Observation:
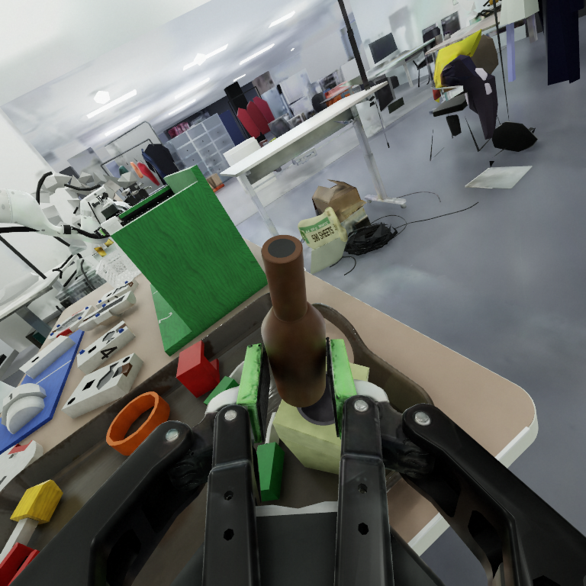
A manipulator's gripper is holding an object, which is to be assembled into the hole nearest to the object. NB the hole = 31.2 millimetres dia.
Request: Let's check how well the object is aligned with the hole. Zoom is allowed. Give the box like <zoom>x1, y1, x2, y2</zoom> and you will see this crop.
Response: <zoom>190, 280, 440, 530</zoom>
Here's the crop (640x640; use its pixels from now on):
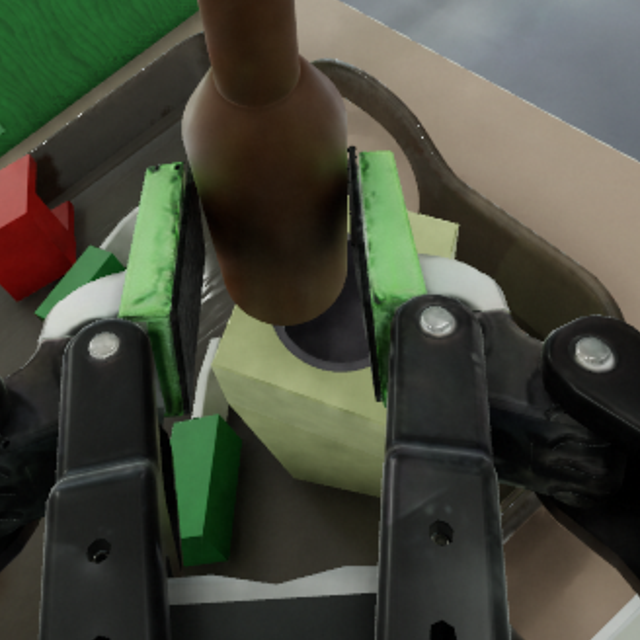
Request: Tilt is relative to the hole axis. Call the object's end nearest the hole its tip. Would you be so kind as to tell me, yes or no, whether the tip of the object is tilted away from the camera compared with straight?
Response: Yes
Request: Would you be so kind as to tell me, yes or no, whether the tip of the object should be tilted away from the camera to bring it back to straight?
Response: No
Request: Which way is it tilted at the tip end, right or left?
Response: left
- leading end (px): x=284, y=263
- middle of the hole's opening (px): x=339, y=298
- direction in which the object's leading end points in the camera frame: [0.08, 0.64, 0.77]
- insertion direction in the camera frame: [0.12, 0.66, 0.74]
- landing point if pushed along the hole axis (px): x=293, y=307
